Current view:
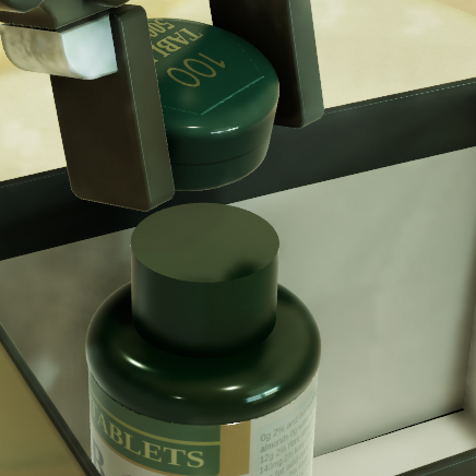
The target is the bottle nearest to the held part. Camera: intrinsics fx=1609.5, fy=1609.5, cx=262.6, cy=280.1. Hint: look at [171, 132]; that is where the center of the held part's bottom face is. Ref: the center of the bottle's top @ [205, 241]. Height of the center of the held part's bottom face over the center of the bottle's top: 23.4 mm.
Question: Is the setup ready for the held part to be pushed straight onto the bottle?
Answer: No. Swing the held part's tail end 6° left and 7° farther from the camera, pivoting on its lower end. Move the held part 7.0 mm right and 3.5 mm closer to the camera. Then slide it straight on.
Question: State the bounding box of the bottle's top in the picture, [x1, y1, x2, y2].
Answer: [130, 202, 278, 282]
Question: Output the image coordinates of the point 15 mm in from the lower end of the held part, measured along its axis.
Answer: [179, 70]
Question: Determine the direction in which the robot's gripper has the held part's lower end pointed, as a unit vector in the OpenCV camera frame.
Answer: [-0.15, 0.75, 0.64]
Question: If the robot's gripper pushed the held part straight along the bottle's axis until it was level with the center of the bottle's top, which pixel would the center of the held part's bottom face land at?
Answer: [171, 231]
